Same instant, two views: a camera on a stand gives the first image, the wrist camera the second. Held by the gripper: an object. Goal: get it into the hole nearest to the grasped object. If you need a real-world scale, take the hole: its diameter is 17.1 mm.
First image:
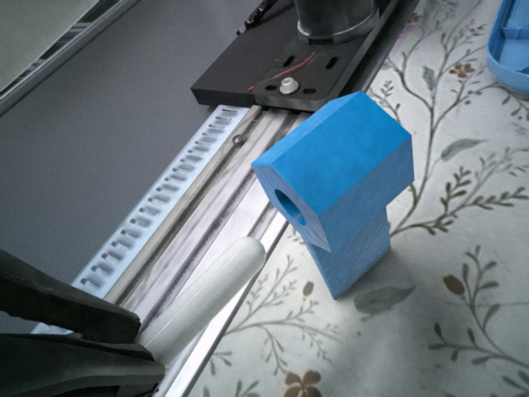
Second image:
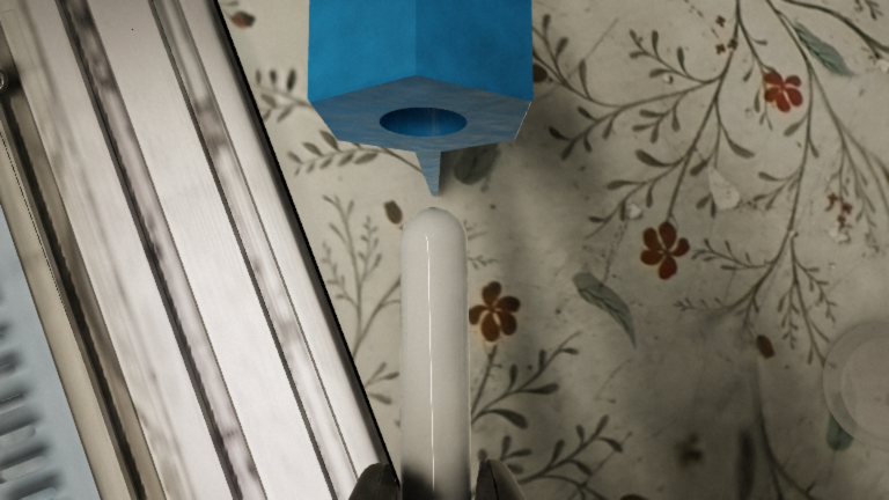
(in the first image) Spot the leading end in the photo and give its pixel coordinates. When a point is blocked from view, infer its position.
(260, 241)
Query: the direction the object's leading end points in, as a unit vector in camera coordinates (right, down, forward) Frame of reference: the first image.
[0.70, -0.70, 0.10]
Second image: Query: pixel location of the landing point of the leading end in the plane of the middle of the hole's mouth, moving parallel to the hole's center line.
(433, 126)
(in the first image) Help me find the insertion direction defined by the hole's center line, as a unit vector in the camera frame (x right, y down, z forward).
[0.76, -0.62, 0.19]
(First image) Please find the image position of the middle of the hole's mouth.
(289, 207)
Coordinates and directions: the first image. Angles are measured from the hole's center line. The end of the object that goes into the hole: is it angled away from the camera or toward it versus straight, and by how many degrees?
Toward the camera, 6°
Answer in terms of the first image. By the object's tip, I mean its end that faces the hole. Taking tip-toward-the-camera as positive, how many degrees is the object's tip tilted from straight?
6 degrees
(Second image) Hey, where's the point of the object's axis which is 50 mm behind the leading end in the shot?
(435, 455)
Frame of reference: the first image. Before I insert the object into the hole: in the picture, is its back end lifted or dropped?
Dropped
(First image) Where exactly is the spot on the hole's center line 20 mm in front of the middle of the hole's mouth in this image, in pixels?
(248, 242)
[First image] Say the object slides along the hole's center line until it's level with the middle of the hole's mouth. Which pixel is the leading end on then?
(294, 212)
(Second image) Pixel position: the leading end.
(433, 207)
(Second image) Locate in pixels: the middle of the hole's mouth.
(423, 123)
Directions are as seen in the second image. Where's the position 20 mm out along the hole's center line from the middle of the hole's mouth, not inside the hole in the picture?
(423, 224)
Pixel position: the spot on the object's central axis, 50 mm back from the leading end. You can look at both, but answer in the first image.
(157, 346)
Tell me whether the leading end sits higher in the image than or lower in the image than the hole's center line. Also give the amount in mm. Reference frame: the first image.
lower, 2.6 mm
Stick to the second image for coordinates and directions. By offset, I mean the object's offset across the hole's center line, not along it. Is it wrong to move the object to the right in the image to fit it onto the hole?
Yes
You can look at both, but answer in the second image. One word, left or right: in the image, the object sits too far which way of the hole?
right
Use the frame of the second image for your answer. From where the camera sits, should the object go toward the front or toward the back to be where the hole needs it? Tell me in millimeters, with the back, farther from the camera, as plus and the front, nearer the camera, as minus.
-1.7 mm
